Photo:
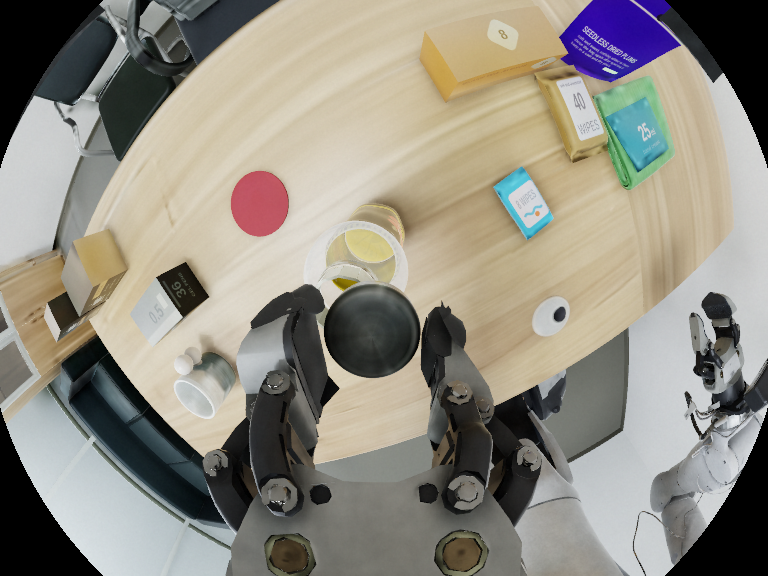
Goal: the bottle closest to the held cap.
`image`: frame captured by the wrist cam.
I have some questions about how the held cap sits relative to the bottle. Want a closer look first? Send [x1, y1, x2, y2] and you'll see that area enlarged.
[250, 220, 460, 430]
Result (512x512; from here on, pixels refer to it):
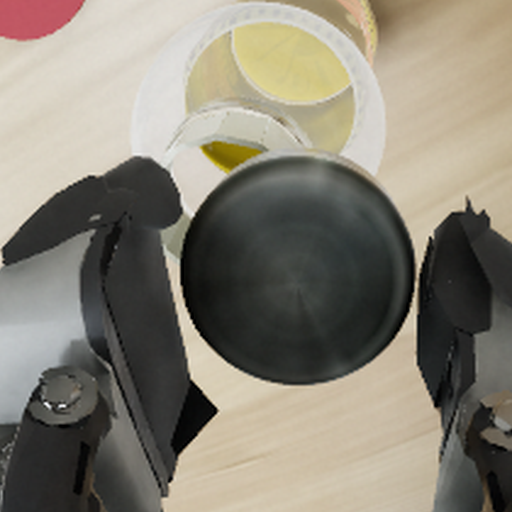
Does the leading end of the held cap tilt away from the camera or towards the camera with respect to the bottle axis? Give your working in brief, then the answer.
Leading end at (299, 253)
10 mm back along its center line: (298, 267)
If it were straight, that would be at (295, 280)
The difference has a component of 12.6 px towards the camera
At about 4.74 px/mm, that's 12.6 / 4.74 = 2.7 mm
Its back end leans asin(2.7 / 10) = 16° that way, so its leading end points away from the camera
Final answer: away
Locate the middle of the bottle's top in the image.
(225, 214)
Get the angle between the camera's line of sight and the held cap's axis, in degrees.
14
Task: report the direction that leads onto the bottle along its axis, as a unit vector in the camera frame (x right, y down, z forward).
[0.04, -0.37, 0.93]
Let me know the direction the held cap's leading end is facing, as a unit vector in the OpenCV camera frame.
[-0.01, -0.12, 0.99]
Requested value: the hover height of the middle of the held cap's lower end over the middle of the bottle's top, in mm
11.2
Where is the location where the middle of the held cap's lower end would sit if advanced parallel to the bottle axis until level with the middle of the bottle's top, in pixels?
(304, 227)
